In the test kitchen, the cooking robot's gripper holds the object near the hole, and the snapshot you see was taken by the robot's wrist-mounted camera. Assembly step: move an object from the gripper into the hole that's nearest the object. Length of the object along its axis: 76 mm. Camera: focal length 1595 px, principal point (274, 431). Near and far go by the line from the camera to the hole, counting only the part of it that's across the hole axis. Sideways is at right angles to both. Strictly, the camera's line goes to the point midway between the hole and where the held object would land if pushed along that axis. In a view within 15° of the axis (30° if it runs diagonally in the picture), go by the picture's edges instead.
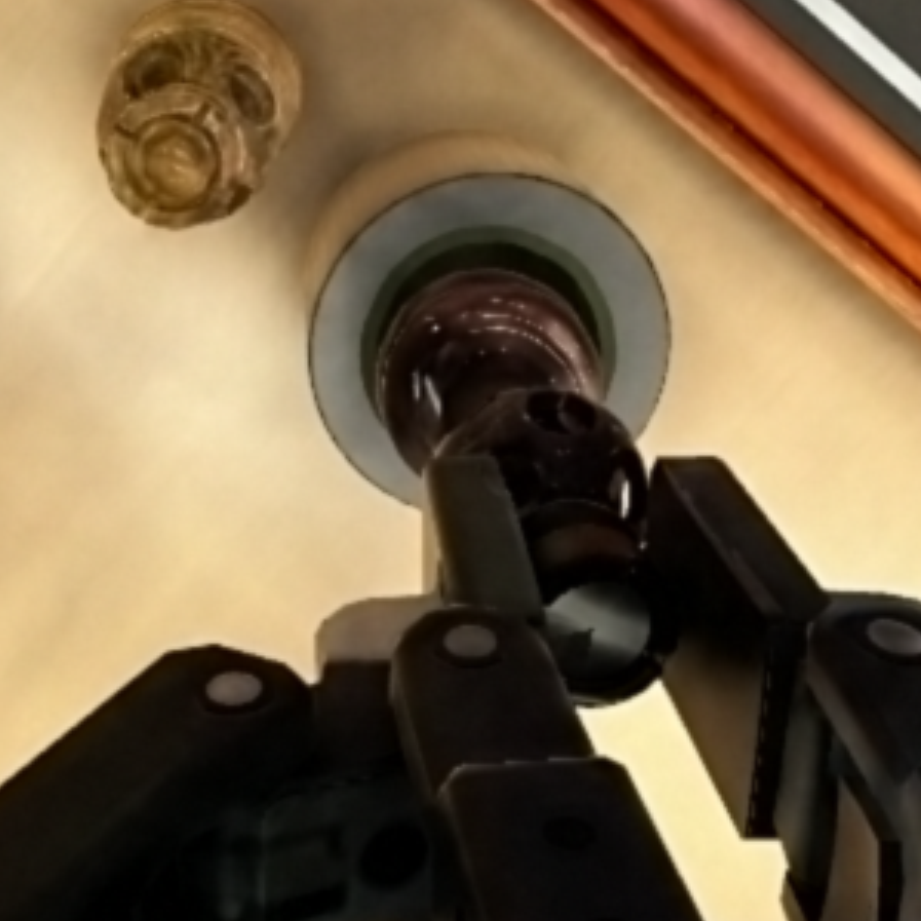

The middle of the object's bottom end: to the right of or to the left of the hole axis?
left
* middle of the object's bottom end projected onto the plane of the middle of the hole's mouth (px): (478, 361)
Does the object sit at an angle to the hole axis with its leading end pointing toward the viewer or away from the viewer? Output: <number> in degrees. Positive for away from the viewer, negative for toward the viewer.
-1.0
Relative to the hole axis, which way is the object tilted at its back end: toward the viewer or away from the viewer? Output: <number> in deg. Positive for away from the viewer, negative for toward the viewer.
+1.0
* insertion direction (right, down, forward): [0.00, -0.33, 0.95]
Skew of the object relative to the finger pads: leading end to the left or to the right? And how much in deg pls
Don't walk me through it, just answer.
0.6° left
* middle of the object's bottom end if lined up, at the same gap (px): (495, 366)
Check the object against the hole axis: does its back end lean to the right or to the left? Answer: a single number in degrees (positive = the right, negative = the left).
+1.0
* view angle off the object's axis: 19.5°
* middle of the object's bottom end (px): (484, 374)
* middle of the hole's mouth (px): (489, 353)
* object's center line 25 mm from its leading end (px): (513, 434)
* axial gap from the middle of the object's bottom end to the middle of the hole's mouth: 6.4 mm
